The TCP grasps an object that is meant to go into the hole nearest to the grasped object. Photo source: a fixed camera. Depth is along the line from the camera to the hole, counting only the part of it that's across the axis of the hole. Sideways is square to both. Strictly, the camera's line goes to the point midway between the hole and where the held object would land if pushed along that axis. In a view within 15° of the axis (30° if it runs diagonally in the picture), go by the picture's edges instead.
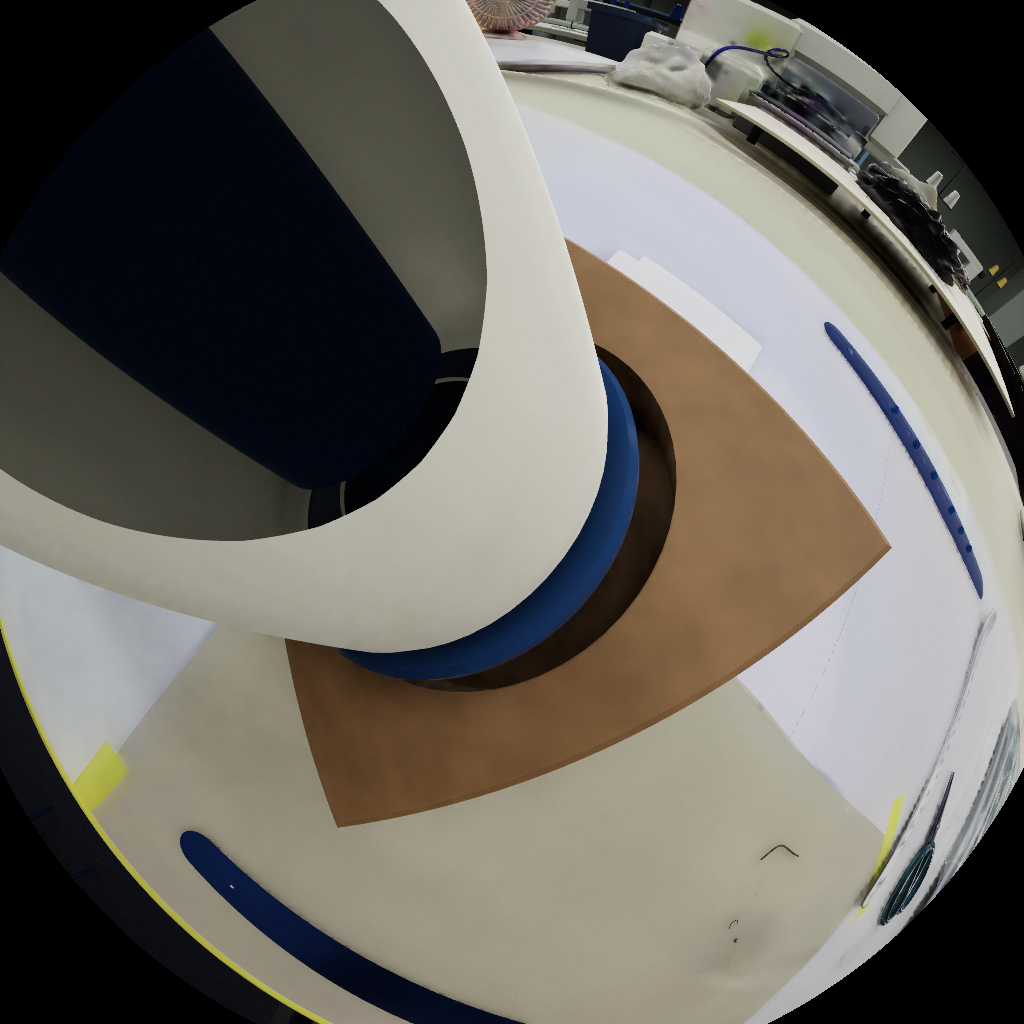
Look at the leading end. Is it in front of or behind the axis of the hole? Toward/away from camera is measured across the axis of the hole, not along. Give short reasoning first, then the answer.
Leading end at (435, 474), hole at (460, 475)
Gap along the axis ≈ 2.7 mm
Pushed straight in, it lands at (443, 482)
Its miss has a component of 7.6 px away from the viewer
Scale that way ≈ 5.07 px/mm
Offset = 7.6 / 5.07 = 1.5 mm
So: behind
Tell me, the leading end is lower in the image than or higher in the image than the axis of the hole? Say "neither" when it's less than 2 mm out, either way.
lower
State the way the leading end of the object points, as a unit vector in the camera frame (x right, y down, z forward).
[0.33, 0.38, 0.86]
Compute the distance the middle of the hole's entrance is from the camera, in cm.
5.9 cm
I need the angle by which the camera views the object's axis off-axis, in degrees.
42
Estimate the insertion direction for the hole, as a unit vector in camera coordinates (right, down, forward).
[0.34, 0.37, 0.86]
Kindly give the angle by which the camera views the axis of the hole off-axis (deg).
39
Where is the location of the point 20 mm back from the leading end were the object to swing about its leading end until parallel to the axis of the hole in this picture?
(349, 394)
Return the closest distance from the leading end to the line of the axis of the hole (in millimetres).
2.9
